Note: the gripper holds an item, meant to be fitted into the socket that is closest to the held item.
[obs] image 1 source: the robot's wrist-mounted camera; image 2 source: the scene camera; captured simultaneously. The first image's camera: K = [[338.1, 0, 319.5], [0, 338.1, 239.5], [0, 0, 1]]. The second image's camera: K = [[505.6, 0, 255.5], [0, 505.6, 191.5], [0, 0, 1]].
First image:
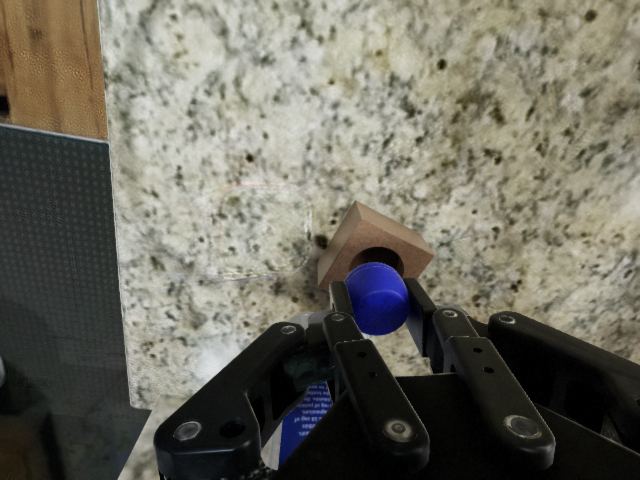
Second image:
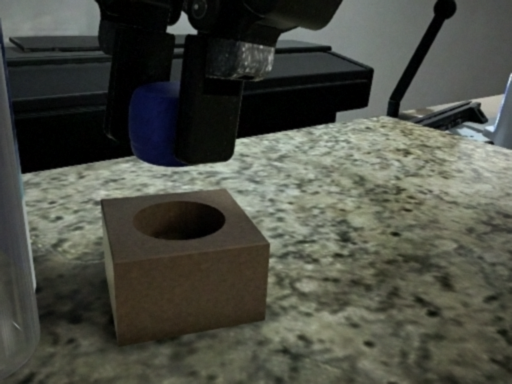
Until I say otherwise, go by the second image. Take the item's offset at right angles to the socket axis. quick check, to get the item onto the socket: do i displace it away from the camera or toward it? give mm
toward the camera, 7.4 mm

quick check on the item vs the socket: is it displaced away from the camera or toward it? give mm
away from the camera, 7.4 mm

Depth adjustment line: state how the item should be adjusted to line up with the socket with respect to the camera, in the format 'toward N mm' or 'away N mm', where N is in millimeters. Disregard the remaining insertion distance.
toward 7.4 mm

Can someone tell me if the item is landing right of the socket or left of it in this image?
It's landing left of it.
